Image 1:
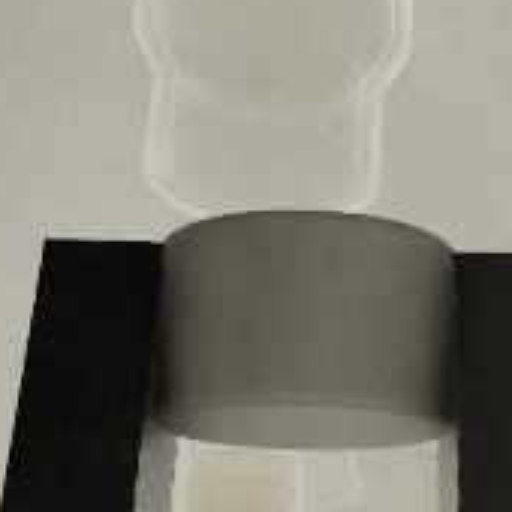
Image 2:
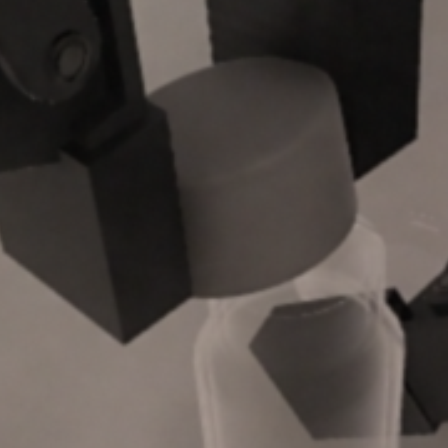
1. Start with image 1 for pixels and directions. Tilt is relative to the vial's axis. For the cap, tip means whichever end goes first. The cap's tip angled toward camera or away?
toward
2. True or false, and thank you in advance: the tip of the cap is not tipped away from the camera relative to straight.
True
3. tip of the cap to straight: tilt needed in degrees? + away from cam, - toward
+12°
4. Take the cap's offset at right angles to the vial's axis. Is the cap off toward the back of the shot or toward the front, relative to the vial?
Toward the back
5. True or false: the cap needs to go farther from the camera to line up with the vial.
False
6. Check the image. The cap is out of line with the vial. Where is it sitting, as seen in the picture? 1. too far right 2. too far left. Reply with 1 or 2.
1
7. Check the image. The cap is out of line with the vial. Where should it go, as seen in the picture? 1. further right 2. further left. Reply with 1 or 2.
2
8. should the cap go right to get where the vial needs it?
no
